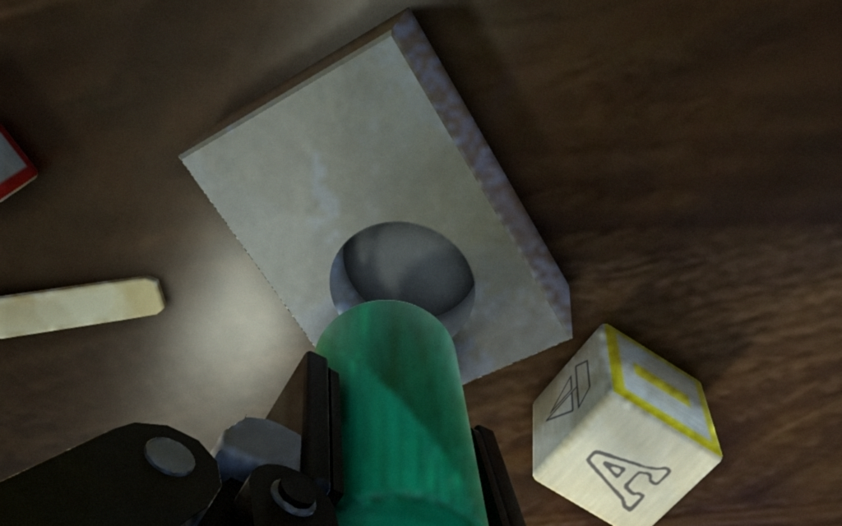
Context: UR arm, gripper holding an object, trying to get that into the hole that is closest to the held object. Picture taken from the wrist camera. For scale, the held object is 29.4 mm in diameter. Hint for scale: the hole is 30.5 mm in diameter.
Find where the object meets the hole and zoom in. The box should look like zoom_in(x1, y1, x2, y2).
zoom_in(130, 6, 650, 526)
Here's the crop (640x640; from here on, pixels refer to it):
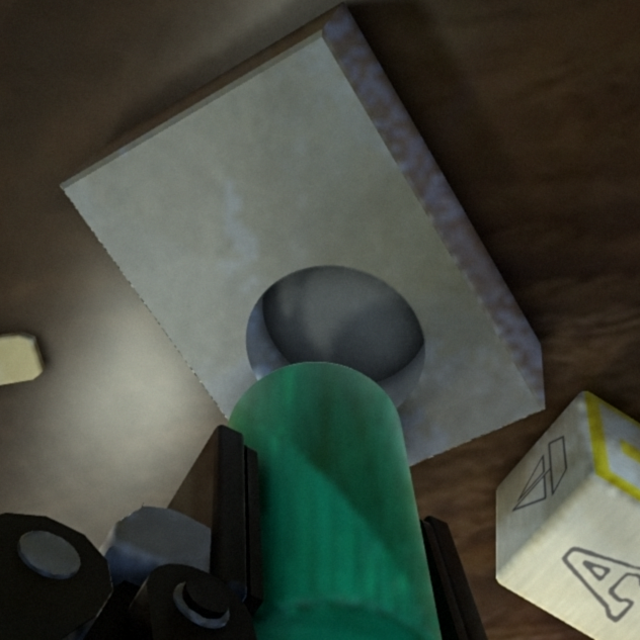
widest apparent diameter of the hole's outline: 181 px
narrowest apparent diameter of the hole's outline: 158 px
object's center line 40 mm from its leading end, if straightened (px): (267, 597)
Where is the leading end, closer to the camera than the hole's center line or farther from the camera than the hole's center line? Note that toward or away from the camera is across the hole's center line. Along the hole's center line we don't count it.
farther
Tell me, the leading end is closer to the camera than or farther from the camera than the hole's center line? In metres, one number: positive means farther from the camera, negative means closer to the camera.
+0.013
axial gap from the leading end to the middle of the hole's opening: 0.008 m
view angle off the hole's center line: 29°
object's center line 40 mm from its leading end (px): (321, 593)
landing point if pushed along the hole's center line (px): (321, 413)
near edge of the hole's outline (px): (358, 269)
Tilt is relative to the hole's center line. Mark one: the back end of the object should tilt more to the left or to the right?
left
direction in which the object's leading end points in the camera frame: [-0.06, -0.42, 0.91]
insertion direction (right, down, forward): [0.12, -0.44, 0.89]
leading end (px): (314, 436)
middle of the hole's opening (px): (334, 348)
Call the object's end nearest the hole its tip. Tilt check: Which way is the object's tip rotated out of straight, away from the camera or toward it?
The tip is rotated 4° away from the camera.
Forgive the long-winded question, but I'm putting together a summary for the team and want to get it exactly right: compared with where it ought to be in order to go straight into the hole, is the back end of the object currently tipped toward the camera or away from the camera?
Toward
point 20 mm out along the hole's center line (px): (316, 409)
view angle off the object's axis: 31°
